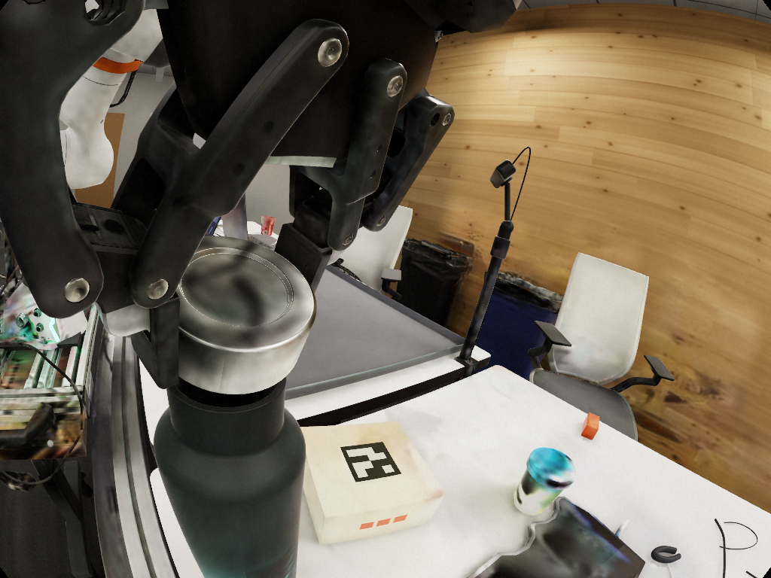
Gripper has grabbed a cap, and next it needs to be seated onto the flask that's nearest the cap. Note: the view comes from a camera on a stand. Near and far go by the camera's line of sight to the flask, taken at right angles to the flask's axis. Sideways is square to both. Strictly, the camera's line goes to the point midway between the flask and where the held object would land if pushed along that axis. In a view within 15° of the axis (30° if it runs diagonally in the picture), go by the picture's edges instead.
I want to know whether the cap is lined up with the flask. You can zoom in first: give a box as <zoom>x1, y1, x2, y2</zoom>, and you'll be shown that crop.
<zoom>130, 230, 350, 450</zoom>
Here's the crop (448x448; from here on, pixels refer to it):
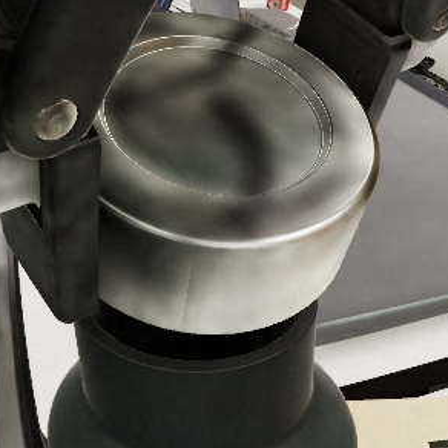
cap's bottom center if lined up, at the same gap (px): [193, 200]
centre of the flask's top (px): [193, 287]
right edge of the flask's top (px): [317, 288]
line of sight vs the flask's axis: 56°
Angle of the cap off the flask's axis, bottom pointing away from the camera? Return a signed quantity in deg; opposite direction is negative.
20
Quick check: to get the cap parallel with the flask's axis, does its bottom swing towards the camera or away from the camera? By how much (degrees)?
20° towards
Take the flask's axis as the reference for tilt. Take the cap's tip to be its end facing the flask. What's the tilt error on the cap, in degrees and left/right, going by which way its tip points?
7° left
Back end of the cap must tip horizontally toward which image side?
Left
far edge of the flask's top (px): [193, 225]
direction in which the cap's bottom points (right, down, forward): [-0.44, 0.76, 0.48]
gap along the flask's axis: 18.5 mm
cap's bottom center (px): [196, 200]
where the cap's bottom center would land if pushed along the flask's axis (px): [196, 287]
